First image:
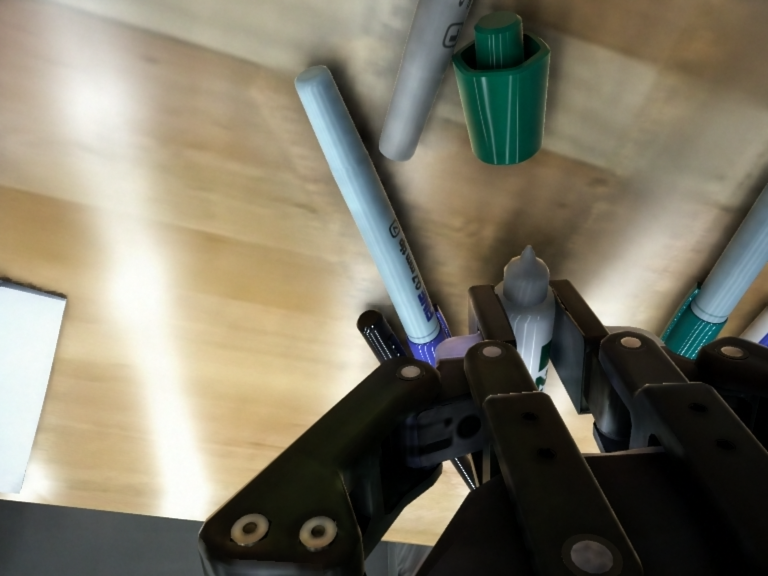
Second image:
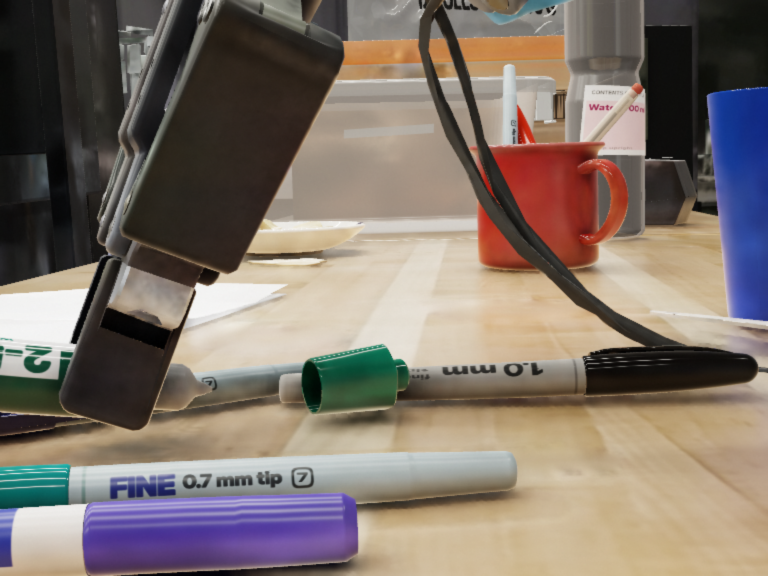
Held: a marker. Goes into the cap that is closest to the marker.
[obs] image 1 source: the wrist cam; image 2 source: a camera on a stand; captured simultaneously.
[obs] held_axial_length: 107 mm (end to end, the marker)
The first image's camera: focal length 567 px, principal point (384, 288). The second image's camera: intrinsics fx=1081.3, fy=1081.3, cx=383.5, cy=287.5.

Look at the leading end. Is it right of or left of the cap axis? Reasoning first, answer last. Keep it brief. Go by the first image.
Leading end at (529, 245), cap at (506, 145)
Gap along the axis ≈ 29.1 mm
Pushed straight in, it lands at (526, 149)
Its miss has a component of 19.2 px right
Scale that way ≈ 4.61 px/mm
Offset = 19.2 / 4.61 = 4.2 mm
Answer: Right

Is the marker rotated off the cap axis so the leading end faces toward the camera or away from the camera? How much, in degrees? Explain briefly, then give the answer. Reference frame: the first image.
Leading end at (529, 245)
30 mm back along its center line: (519, 334)
If it were straight, that would be at (531, 320)
The difference has a component of 15.0 px toward the camera
At about 2.67 px/mm, that's 15.0 / 2.67 = 5.6 mm
Its back end leans asin(5.6 / 30) = 11° that way, so its leading end points away from the camera
Answer: Away, 11°

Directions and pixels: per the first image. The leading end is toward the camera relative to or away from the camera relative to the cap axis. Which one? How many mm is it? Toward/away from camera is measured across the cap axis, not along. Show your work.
The first image: leading end at (529, 245), cap at (506, 145)
The second image: leading end at (211, 389), cap at (311, 386)
Let g be the gap along the axis, d the offset away from the first image's camera, and s the offset to the right in the first image
s ≈ 4.2 mm
In the first image it looks 25.7 mm out along the axis: 0.84 g - 0.55 d + 0.01 s = 25.7
In the second image it looks -2.1 mm across the axis (down is positive): 1.0 d + 0.06 s = -2.1
Solving: g = 29.0 mm, d = -2.4 mm
Answer: Toward, 2.4 mm

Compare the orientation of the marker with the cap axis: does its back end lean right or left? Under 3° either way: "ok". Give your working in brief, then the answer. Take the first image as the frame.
Leading end at (529, 245)
30 mm back along its center line: (519, 334)
If it were straight, that would be at (531, 320)
The difference has a component of 12.9 px left
At about 3.53 px/mm, that's 12.9 / 3.53 = 3.7 mm
Its back end leans asin(3.7 / 30) = 7° that way, so its leading end points right
Answer: Left
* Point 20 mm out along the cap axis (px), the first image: (510, 213)
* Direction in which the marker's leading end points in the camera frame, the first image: [-0.06, -0.81, -0.59]
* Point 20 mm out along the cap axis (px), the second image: (241, 394)
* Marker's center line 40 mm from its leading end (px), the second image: (50, 375)
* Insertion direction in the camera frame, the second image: [0.90, -0.06, 0.43]
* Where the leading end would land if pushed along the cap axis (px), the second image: (316, 378)

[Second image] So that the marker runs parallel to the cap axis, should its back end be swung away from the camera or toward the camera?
Toward

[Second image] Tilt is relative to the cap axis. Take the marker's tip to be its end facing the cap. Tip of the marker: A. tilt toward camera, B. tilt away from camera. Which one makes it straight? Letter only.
B
